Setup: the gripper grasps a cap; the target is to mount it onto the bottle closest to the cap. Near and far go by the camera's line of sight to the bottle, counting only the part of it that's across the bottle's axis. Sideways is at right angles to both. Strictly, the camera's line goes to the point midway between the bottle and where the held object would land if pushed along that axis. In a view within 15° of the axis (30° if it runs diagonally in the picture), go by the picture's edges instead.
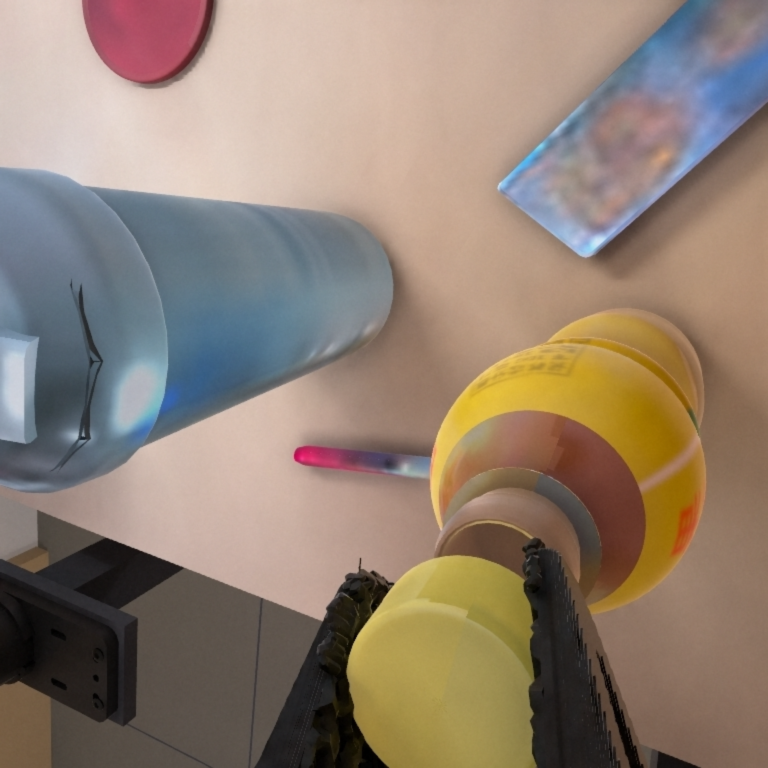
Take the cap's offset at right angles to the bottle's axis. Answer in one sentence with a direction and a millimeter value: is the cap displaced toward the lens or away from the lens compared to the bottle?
It is displaced 1.9 mm away from the lens.
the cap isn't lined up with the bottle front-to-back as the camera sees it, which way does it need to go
forward, toward the camera
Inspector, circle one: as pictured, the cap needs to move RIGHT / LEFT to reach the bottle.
Left
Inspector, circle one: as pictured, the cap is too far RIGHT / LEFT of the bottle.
Right
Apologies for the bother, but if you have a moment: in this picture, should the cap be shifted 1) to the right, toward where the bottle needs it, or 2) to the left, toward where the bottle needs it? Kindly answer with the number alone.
2
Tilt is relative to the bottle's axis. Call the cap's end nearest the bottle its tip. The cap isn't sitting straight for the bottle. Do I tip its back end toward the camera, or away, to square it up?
Away
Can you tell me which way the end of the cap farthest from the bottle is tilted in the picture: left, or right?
Right
